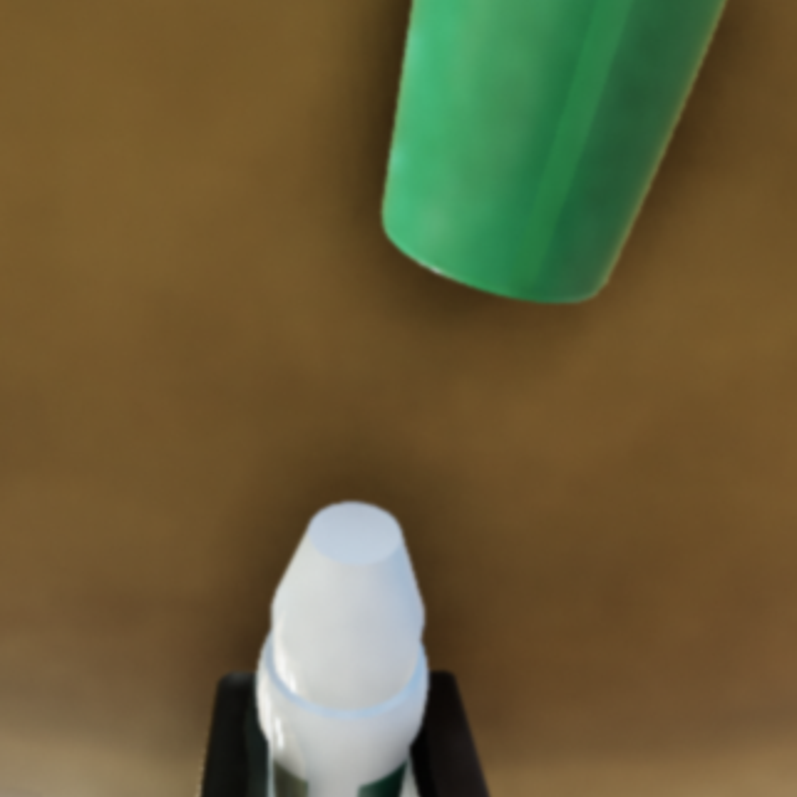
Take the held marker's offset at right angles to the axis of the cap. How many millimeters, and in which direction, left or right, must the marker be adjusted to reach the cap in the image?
4.1 mm, right
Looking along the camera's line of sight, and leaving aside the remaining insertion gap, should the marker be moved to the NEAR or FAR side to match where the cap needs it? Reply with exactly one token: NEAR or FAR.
FAR
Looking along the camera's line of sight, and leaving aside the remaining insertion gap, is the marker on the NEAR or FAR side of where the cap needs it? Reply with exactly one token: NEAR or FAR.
NEAR
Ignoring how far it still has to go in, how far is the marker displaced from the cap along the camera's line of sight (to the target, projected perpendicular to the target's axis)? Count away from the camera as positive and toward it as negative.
-2.3 mm
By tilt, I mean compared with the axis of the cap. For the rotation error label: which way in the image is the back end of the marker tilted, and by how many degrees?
Right, 8.0°
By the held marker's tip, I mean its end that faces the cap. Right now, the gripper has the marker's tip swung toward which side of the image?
Left
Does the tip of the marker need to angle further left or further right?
Further right
